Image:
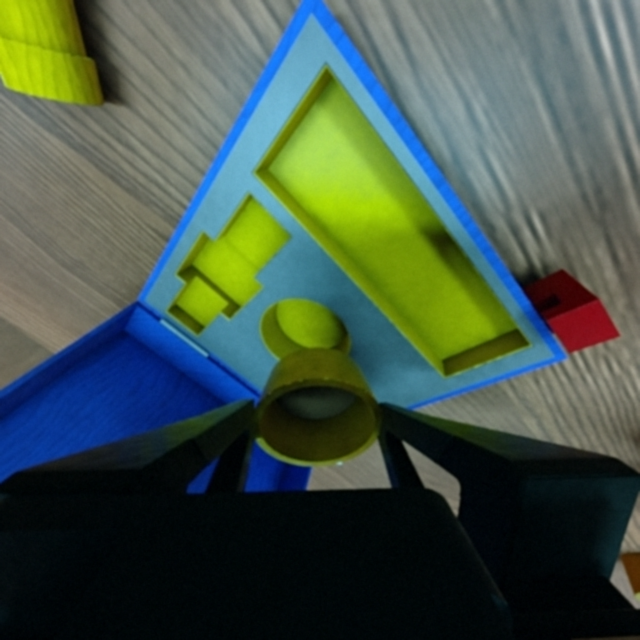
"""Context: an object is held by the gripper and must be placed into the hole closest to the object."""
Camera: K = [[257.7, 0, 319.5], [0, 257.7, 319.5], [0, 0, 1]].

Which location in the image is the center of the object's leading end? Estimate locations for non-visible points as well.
(316, 385)
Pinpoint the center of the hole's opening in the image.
(303, 339)
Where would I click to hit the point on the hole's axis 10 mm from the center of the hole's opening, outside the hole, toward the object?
(299, 350)
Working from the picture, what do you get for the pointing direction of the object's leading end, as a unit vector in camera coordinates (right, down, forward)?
[-0.04, -0.50, 0.86]
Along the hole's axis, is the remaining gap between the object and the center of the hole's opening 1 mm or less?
no
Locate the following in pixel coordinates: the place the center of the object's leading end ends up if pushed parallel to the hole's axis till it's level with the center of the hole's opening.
(328, 346)
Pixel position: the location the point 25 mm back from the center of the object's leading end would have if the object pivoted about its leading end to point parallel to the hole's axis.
(302, 428)
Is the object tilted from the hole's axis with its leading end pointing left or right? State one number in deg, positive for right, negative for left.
-13
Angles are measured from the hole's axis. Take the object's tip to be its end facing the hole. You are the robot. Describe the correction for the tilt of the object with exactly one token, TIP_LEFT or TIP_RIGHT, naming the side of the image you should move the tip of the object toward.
TIP_RIGHT
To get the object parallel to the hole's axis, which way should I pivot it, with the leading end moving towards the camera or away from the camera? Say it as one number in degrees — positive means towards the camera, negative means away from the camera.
+10
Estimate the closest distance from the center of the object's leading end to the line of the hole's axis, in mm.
15.9 mm
